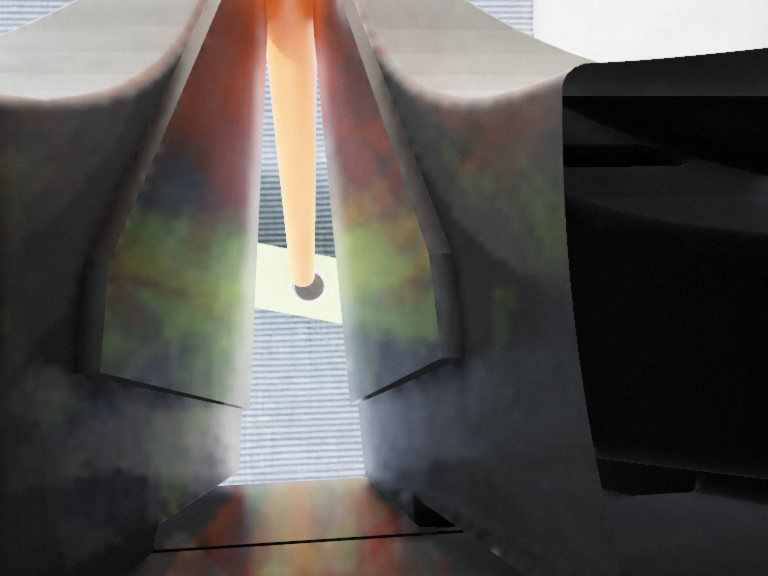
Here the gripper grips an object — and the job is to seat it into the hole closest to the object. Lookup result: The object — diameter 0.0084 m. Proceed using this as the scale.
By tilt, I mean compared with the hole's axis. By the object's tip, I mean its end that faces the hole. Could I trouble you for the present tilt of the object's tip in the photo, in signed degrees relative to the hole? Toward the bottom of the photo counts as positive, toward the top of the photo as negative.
+14°
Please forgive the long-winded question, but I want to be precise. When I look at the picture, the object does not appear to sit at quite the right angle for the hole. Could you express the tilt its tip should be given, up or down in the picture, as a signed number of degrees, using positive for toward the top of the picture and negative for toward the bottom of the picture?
+14°
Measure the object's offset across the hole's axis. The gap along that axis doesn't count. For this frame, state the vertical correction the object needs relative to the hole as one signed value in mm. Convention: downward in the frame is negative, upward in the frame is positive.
-2.5 mm
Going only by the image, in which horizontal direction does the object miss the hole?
Leftward
